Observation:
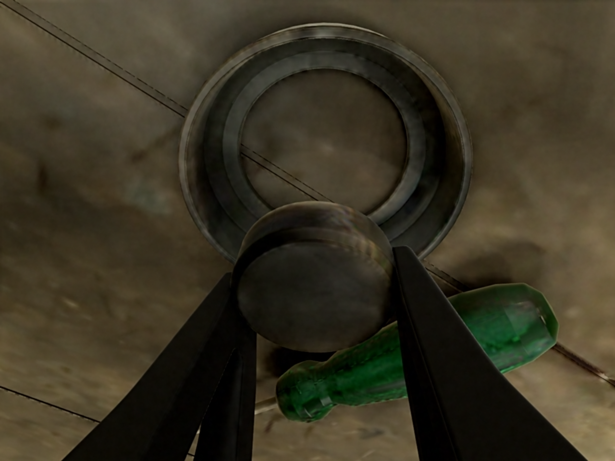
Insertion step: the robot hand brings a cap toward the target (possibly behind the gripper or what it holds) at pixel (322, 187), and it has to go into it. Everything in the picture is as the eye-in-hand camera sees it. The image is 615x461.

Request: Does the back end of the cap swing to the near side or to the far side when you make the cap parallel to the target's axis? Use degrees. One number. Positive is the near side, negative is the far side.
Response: 1
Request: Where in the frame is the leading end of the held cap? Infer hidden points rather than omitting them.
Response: x=316, y=264
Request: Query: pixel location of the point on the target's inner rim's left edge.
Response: x=186, y=184
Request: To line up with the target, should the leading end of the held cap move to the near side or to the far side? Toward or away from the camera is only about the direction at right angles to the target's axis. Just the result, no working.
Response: Near side
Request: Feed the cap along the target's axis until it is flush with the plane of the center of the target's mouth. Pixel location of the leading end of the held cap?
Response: x=317, y=231
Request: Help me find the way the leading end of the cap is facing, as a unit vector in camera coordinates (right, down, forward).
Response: [0.05, -0.58, 0.81]
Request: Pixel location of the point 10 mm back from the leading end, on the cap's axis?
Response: x=314, y=299
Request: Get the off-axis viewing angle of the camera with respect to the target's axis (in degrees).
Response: 28
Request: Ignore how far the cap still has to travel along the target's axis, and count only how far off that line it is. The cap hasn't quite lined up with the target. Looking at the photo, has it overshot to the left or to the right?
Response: It has overshot to the left.
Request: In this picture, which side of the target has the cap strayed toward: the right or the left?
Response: It has strayed toward the left.
